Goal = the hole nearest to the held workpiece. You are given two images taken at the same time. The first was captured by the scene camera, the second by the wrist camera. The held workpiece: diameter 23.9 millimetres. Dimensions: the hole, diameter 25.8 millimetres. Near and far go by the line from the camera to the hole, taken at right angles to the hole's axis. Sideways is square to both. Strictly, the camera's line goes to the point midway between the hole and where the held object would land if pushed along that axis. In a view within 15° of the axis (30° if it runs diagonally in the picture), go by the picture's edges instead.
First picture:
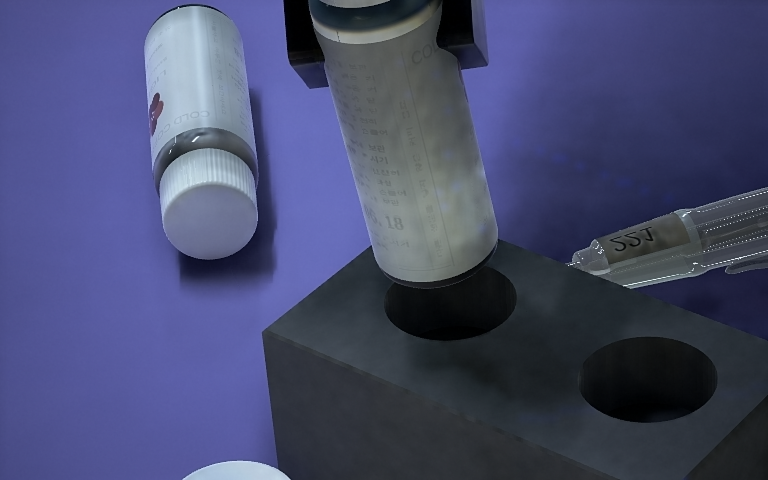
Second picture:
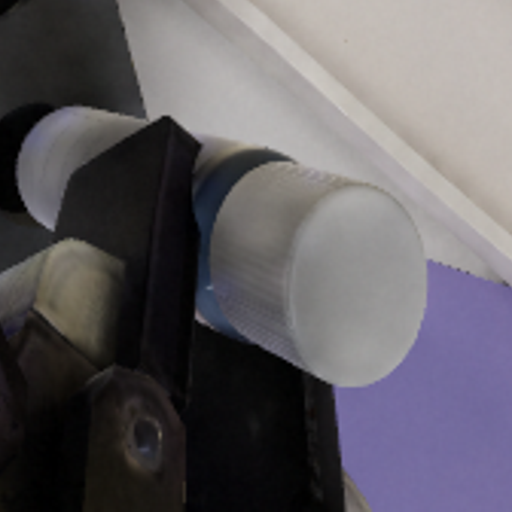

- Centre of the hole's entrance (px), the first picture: x=450, y=300
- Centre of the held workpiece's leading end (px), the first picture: x=438, y=252
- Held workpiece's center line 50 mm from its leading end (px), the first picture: x=385, y=38
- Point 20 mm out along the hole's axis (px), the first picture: x=444, y=215
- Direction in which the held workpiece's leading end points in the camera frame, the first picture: [0.20, 0.77, 0.61]
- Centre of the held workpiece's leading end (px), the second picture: x=68, y=165
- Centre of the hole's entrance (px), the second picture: x=39, y=163
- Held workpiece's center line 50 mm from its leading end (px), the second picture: x=213, y=224
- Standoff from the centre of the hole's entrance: 13.3 mm
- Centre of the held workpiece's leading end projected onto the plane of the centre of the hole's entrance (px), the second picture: x=51, y=157
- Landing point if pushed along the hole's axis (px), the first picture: x=443, y=308
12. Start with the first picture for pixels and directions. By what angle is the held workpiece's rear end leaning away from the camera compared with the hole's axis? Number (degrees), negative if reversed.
-3
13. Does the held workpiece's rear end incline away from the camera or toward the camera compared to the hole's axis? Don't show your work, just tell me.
Toward
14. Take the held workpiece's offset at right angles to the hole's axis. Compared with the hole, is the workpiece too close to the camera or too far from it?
Too close
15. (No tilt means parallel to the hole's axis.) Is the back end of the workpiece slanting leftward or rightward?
It slants leftward.
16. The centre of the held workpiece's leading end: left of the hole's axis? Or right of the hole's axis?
Left
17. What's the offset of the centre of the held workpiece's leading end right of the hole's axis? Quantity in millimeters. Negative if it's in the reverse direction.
-1.5
